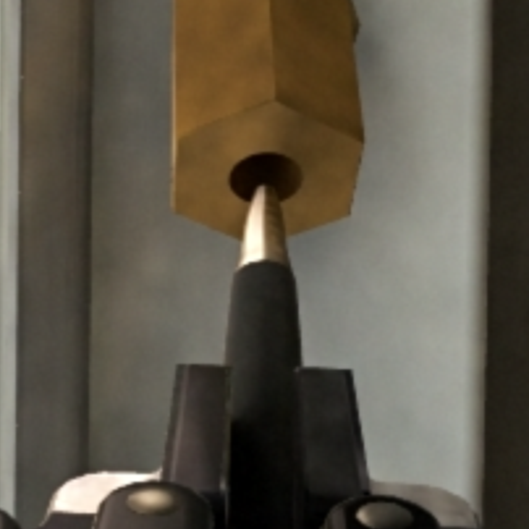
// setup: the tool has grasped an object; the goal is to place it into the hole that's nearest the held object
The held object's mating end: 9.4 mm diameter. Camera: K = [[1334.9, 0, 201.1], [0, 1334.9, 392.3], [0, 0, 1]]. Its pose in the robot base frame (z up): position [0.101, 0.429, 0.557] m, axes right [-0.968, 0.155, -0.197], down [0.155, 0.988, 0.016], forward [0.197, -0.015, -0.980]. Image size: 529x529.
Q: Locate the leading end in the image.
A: [265, 192]
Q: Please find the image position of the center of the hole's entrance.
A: [265, 179]
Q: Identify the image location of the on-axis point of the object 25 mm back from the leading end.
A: [263, 290]
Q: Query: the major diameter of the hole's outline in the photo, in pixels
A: 74
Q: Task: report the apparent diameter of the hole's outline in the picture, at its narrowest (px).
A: 52
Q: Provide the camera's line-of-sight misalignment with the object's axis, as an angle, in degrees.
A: 37
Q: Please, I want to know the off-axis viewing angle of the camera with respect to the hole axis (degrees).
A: 46
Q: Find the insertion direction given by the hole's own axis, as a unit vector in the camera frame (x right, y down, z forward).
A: [-0.02, -0.82, 0.57]
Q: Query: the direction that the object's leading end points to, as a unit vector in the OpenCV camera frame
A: [0.04, -0.71, 0.70]
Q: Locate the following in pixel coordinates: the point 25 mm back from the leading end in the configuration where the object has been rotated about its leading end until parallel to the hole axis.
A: [271, 309]
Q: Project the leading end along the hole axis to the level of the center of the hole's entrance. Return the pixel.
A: [264, 186]
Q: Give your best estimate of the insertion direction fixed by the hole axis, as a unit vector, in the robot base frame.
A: [0.00, -0.82, -0.57]
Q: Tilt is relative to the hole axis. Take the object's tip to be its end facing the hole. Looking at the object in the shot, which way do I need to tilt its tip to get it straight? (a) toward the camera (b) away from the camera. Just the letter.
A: a
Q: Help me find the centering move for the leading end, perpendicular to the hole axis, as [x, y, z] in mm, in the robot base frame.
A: [-0.5, -1.0, 1.4]
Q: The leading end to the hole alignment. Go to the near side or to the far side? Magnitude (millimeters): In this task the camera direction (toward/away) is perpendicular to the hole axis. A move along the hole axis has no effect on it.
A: 2 mm to the near side
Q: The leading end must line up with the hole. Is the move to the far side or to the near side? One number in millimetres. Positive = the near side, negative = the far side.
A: 2
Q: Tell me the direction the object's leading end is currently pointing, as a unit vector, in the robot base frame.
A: [-0.01, -0.71, -0.71]
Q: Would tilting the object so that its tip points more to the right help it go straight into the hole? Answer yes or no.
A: no
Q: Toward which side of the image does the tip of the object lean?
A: Right
